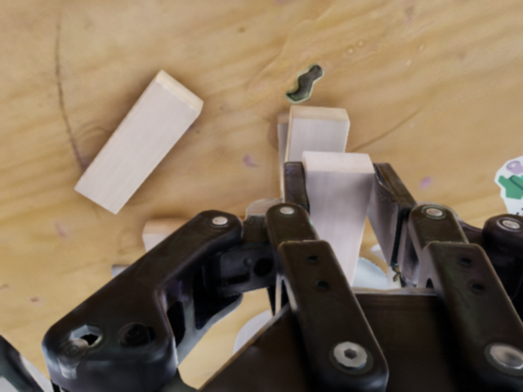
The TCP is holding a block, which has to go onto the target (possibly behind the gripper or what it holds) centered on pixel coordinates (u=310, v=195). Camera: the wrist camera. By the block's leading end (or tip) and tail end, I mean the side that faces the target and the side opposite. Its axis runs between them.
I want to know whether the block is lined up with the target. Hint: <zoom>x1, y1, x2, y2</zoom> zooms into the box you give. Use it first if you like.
<zoom>120, 10, 420, 310</zoom>
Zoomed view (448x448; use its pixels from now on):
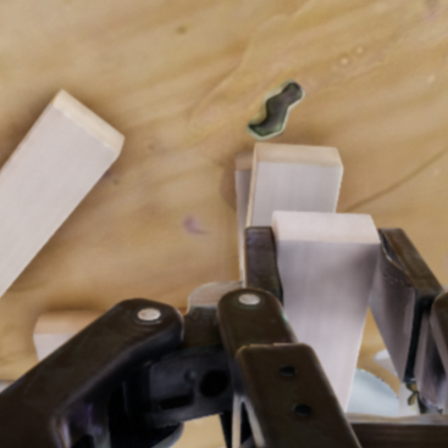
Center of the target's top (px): (283, 276)
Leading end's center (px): (304, 330)
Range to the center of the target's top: 21.1 cm
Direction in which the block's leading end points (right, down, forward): [0.01, -0.56, 0.83]
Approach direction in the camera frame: [0.02, -0.56, 0.83]
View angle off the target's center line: 34°
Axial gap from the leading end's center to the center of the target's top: 25.2 mm
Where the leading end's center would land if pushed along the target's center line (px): (296, 279)

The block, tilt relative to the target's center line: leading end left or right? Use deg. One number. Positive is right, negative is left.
-1

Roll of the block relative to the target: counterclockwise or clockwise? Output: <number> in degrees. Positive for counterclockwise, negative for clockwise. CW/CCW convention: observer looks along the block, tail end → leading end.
1

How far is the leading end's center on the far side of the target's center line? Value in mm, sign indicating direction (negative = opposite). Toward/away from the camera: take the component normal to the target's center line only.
1.9
